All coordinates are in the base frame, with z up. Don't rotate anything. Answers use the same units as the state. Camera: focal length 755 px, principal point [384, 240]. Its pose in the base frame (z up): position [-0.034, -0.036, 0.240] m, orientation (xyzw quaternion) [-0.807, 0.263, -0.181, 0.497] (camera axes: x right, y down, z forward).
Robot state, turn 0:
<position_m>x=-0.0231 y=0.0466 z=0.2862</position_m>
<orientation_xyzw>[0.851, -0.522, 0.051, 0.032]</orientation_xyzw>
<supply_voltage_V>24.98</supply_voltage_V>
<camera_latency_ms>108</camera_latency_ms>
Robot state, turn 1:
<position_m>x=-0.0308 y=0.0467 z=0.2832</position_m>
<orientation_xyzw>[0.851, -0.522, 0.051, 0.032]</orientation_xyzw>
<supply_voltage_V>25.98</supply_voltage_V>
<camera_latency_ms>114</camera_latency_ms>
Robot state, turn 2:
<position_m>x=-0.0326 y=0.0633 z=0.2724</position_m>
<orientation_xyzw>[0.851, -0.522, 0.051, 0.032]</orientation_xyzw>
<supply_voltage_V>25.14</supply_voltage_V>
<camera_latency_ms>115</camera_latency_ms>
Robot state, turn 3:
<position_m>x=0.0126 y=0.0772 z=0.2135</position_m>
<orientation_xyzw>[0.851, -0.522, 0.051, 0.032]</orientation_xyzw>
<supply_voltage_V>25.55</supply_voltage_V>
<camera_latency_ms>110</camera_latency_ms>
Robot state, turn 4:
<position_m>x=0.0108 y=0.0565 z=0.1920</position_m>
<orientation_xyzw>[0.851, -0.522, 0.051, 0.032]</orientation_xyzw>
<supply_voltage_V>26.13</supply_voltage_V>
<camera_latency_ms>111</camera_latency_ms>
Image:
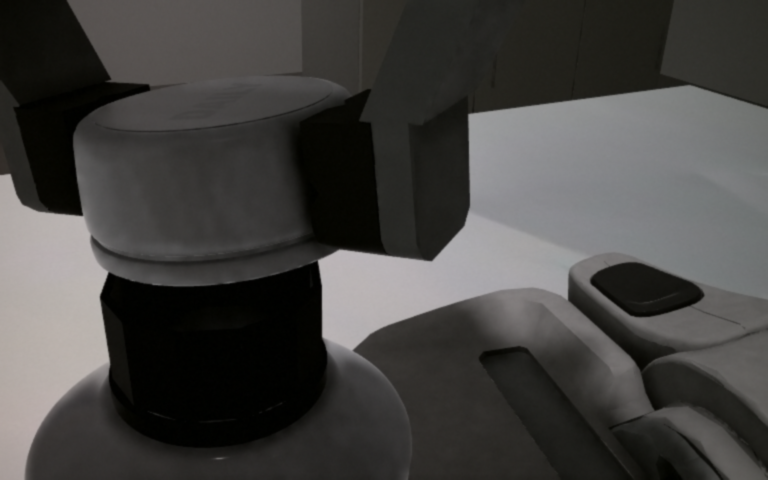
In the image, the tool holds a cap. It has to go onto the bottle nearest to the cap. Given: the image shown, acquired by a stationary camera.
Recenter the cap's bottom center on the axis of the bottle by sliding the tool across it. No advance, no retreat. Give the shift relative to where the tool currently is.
x=-0.0011 y=0.0068 z=0.0000
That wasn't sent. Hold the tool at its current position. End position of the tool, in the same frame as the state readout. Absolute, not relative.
x=0.0108 y=0.0565 z=0.1920
